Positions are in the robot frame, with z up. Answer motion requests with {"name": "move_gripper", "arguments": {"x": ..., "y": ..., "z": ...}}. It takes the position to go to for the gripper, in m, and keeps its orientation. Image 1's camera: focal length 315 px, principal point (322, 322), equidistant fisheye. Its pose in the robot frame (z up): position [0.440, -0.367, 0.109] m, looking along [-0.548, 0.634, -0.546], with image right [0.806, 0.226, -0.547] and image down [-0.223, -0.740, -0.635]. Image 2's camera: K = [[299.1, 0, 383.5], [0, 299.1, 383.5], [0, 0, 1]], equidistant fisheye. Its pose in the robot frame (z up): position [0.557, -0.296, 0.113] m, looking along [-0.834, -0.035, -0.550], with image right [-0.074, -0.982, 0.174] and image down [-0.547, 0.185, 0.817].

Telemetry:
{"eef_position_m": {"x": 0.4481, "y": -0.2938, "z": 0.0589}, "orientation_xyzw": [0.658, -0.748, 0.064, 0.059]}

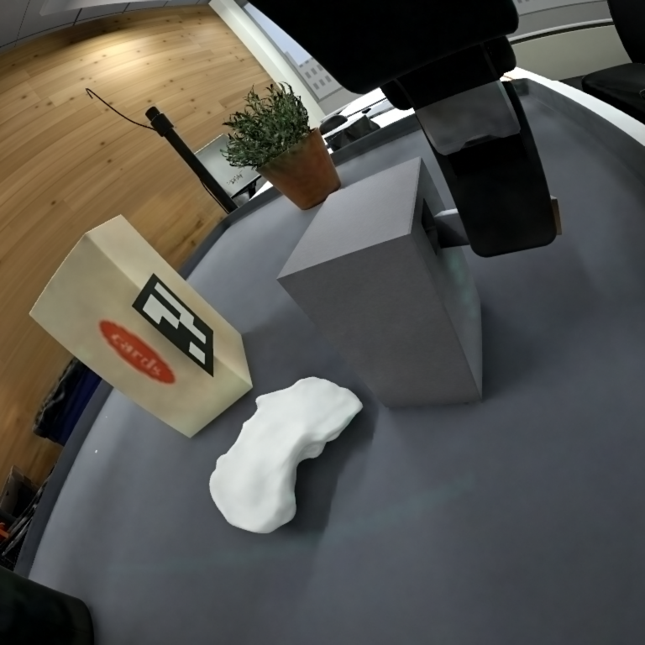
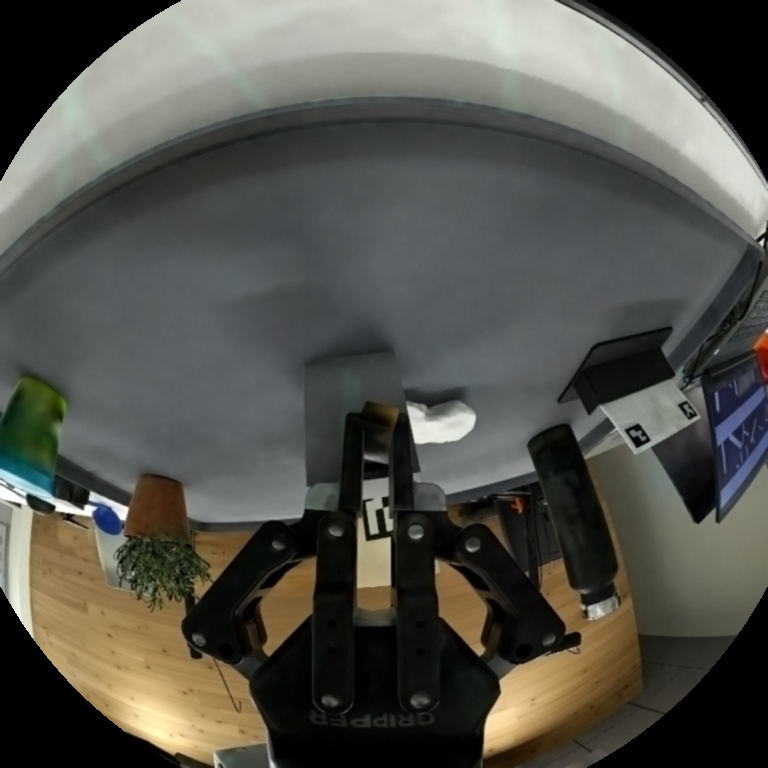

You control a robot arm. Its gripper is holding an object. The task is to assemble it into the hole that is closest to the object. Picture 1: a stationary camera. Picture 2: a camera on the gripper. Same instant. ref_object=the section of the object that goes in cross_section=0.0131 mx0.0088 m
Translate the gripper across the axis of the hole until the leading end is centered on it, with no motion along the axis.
{"name": "move_gripper", "arguments": {"x": 0.4481, "y": -0.2935, "z": 0.0607}}
